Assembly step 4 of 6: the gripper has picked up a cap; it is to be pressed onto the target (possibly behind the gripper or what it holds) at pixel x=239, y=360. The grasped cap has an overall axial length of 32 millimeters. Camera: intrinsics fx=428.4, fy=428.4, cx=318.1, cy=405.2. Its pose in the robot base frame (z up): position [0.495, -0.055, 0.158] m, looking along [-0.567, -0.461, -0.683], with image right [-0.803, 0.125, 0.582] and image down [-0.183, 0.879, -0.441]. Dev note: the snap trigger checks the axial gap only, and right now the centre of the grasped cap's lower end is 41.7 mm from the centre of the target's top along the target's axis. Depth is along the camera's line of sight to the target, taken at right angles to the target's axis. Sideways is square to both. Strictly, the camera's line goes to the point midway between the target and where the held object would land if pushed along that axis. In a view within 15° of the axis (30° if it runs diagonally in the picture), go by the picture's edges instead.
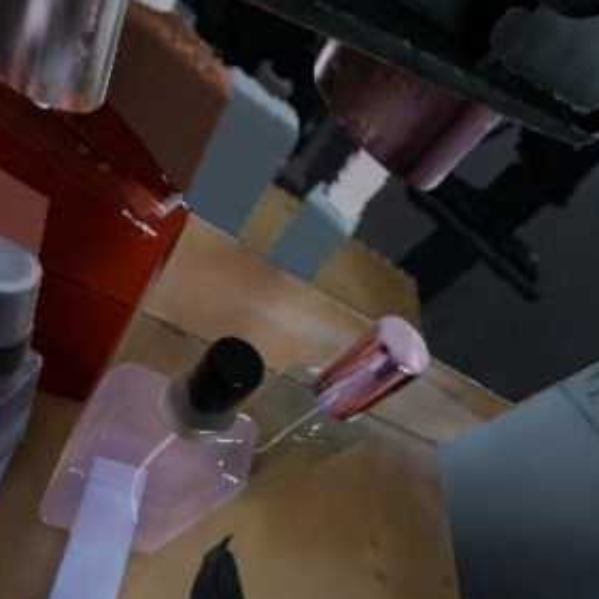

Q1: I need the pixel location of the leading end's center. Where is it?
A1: (379, 126)

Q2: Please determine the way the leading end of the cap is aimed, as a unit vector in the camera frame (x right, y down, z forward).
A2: [-0.58, 0.44, 0.69]

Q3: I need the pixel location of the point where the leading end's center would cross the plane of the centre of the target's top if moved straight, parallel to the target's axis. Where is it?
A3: (225, 327)

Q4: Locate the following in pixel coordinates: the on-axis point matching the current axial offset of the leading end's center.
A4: (406, 172)

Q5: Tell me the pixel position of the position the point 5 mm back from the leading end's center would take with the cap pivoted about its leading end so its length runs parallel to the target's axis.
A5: (410, 86)

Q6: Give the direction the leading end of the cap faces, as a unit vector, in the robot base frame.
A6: [-0.01, 0.00, -1.00]

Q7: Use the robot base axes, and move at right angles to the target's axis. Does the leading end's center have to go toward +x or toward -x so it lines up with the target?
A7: -x

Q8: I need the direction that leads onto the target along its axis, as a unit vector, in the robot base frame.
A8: [0.00, 0.00, -1.00]

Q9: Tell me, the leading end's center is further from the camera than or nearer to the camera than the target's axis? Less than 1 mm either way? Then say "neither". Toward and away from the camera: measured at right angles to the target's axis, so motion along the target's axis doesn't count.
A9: further

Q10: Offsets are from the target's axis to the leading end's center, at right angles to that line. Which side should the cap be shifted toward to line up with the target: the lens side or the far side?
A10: the lens side

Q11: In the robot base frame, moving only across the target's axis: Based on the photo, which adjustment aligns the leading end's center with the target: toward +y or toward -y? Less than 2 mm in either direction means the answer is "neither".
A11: +y

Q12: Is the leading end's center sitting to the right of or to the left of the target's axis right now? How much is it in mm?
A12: left, 5.6 mm

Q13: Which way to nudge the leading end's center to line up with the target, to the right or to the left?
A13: right
